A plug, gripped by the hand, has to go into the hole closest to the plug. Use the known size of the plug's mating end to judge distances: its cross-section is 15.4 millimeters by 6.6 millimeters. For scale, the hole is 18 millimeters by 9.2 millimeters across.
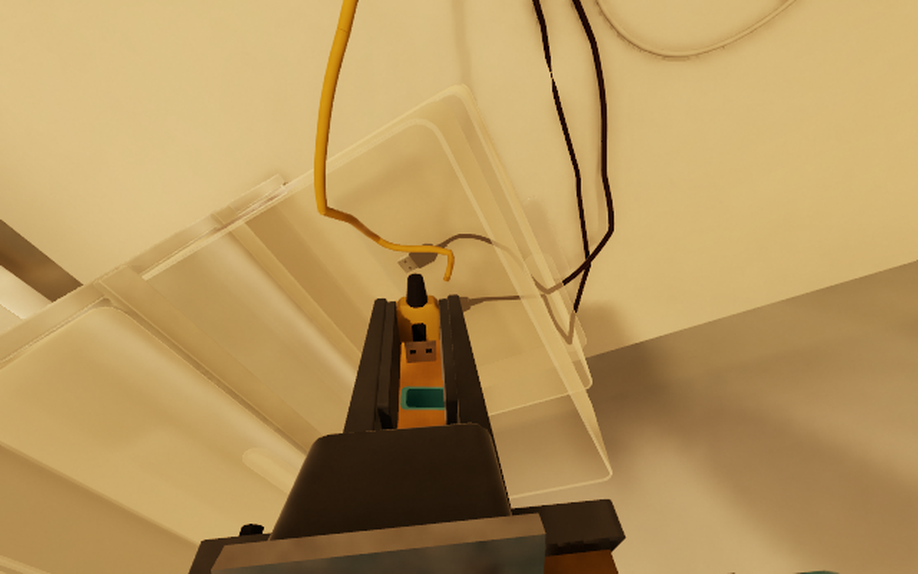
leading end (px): (421, 358)

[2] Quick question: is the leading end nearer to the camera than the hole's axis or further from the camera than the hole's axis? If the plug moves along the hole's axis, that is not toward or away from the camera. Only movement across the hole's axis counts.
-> further
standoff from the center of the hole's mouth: 1.62 cm

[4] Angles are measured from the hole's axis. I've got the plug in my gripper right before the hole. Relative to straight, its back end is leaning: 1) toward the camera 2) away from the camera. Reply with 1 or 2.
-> 1

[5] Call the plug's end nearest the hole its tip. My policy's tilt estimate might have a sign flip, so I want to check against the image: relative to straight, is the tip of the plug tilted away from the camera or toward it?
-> The tip is tilted away from the camera.
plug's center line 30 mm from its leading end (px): (417, 299)
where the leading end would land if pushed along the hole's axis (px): (419, 385)
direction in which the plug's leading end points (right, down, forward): [-0.01, 0.81, 0.59]

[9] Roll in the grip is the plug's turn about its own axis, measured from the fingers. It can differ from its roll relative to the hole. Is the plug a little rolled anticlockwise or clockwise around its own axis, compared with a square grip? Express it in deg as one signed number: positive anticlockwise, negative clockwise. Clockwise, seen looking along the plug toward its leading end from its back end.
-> 0.8
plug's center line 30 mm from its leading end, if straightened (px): (426, 297)

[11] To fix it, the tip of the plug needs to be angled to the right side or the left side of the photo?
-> It needs to be angled to the left side.
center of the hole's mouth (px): (428, 397)

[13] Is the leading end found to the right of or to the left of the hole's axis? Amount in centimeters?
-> left, 0.42 cm

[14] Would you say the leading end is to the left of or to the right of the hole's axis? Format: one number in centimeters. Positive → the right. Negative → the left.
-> -0.42
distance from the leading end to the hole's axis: 0.75 cm
